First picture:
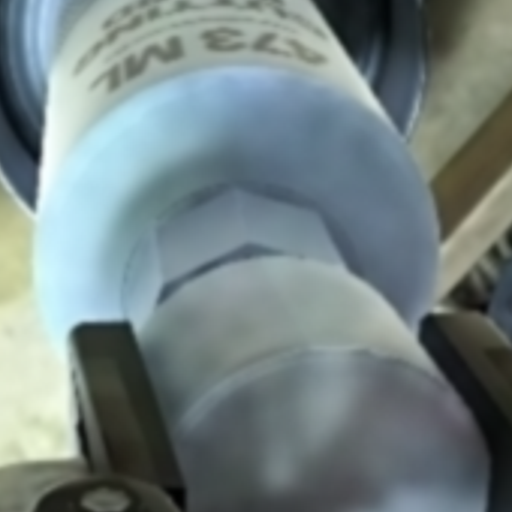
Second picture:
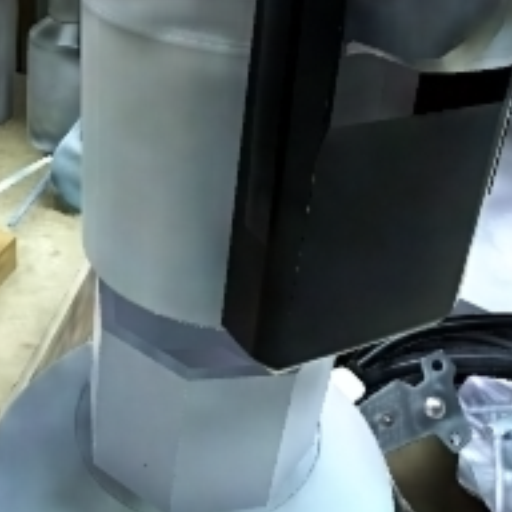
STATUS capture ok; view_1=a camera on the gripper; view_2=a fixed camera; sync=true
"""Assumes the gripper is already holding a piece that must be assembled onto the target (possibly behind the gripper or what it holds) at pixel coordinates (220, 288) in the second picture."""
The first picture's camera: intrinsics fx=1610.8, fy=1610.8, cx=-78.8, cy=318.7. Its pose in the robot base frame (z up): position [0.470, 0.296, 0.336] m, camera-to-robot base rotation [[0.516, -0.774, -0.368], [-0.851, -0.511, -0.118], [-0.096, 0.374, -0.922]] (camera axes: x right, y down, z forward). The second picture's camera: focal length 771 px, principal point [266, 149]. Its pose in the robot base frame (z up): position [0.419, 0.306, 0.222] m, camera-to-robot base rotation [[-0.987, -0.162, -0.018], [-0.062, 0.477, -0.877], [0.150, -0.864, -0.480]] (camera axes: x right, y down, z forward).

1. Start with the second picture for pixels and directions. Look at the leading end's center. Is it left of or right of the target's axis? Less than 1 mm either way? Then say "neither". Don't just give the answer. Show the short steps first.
Leading end at [241, 236], target at [220, 288]
Gap along the axis ≈ 6.0 mm
Pushed straight on, it lands at [233, 281]
Its miss has a component of 12.2 px right
Scale that way ≈ 9.36 px/mm
Offset = 12.2 / 9.36 = 1.3 mm
Final answer: Right
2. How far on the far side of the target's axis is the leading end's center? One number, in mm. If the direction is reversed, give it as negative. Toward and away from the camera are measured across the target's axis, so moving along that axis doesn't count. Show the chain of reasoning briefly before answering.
The second picture: leading end at [241, 236], target at [220, 288]
The first picture: leading end at [266, 396], target at [256, 357]
Let g be the gap along the axis, d the offset away from the second picture's camera, and s the offset to the right in the second picture
s ≈ 1.3 mm
In the second picture it looks 5.6 mm out along the axis: 0.77 g + 0.63 d - 0.01 s = 5.6
In the first picture it looks 0.1 mm across the axis (right is positive): 0.68 d - 0.74 s = 0.1
Solving: g = 6.0 mm, d = 1.6 mm
Final answer: 1.6
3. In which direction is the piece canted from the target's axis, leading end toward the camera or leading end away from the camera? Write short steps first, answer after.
If it were straight, the piece would be seen about 55° from end-on
It's seen about 59° from end-on
Its back end leans 59 - 55 = 4° away from the camera, so its leading end points toward the camera
Final answer: Toward
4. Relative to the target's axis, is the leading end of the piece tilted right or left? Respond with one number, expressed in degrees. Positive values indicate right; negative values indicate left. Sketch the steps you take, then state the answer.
Leading end at [241, 236]
10 mm back along its center line: [249, 149]
If it were straight, that would be at [255, 153]
The difference has a component of 5.9 px left
At about 10.18 px/mm, that's 5.9 / 10.18 = 0.6 mm
Its back end leans asin(0.6 / 10) = 3° that way, so its leading end points right
Final answer: 3
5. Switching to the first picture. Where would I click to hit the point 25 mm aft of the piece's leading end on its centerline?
[320, 507]
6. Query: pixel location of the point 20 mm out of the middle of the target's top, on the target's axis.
[275, 437]
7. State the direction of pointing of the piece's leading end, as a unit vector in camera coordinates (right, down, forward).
[0.00, -0.37, 0.93]
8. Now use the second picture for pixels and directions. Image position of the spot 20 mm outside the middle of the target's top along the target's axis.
[246, 122]
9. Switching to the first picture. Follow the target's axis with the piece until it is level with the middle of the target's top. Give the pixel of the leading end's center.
[260, 373]
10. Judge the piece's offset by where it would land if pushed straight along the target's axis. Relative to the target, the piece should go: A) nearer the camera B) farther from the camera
A
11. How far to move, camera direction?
2.0 mm toward the camera.
